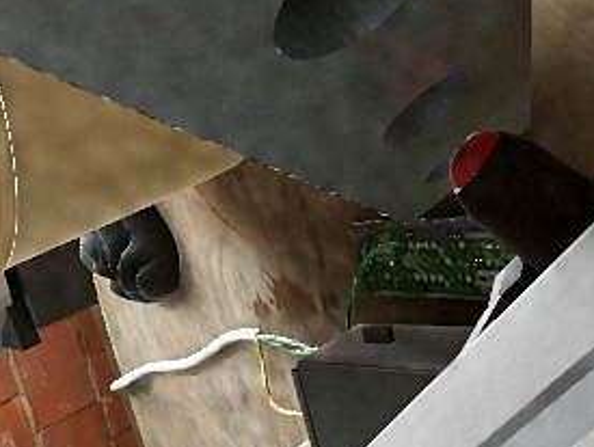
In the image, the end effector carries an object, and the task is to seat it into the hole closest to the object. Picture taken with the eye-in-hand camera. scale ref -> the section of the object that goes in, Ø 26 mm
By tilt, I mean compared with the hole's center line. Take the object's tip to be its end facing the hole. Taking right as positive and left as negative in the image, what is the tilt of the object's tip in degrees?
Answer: -14°
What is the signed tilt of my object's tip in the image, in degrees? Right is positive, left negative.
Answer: -14°
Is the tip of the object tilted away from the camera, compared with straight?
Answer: No
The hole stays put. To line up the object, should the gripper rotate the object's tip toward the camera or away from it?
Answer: Rotate the tip 18° away from the camera.
